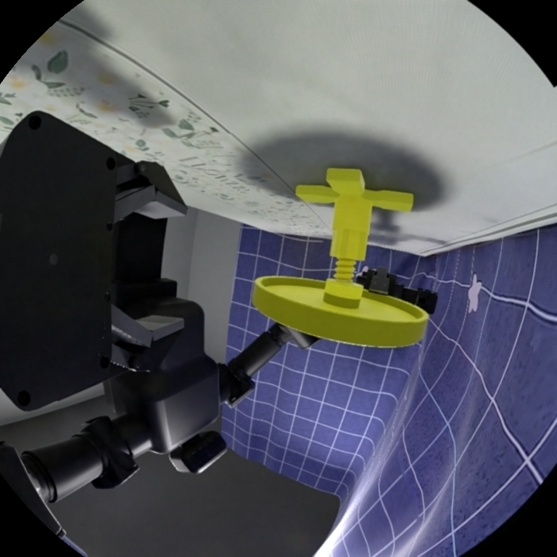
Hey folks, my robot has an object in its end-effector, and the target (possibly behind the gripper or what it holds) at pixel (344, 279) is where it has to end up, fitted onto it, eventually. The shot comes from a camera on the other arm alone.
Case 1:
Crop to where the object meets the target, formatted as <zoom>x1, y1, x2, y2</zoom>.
<zoom>290, 240, 390, 340</zoom>
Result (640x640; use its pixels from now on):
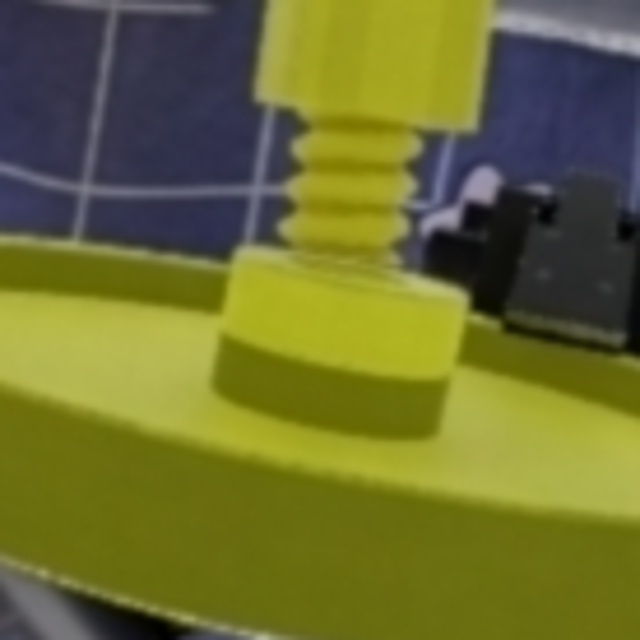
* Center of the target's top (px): [345, 253]
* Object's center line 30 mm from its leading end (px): [317, 440]
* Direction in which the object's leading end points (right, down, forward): [0.16, -0.98, -0.13]
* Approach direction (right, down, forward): [0.14, -0.98, -0.10]
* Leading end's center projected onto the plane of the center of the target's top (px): [355, 255]
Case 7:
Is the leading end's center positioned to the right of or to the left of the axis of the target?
Right
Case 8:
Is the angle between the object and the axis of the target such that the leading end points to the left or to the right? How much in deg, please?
Right, 2°
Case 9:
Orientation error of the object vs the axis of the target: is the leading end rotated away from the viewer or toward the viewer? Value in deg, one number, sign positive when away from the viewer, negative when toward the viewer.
-1
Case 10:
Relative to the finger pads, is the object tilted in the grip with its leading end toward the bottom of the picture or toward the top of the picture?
Up
